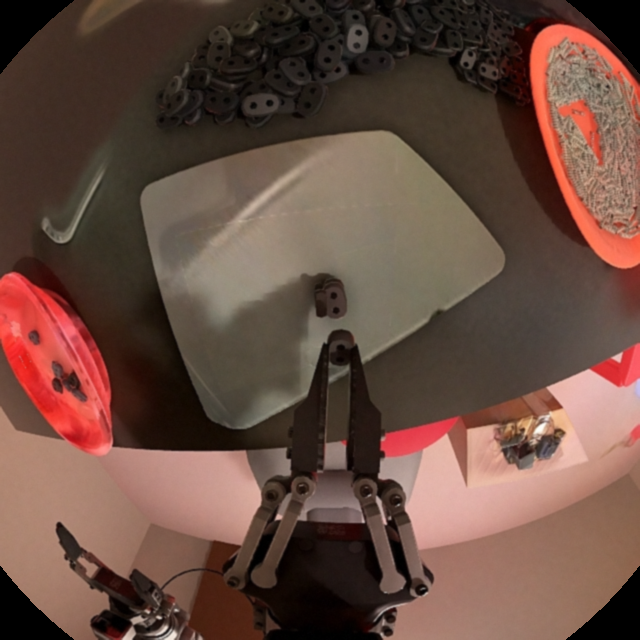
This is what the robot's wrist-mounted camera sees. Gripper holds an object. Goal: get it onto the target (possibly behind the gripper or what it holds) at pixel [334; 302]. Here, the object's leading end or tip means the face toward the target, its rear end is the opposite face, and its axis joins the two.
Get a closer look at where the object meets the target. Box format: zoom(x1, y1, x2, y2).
zoom(260, 260, 380, 380)
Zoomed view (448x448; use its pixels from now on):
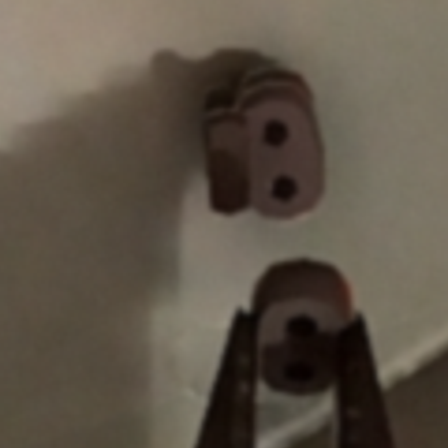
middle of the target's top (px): [279, 160]
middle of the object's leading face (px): [301, 309]
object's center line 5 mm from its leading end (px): [300, 337]
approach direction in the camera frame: [0.06, -0.39, 0.92]
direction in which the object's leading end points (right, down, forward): [0.07, -0.67, 0.74]
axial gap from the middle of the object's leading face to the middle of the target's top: 25 mm
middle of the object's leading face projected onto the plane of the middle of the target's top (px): [300, 234]

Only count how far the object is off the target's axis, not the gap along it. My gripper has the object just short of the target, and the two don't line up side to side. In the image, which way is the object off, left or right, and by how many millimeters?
Right, 3 mm

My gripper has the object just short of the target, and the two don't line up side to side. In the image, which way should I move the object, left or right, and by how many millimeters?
Left, 3 mm

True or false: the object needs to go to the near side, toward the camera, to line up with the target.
True

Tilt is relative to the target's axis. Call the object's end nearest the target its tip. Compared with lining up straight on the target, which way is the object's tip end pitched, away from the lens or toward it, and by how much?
Toward the lens, 19°
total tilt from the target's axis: 19°
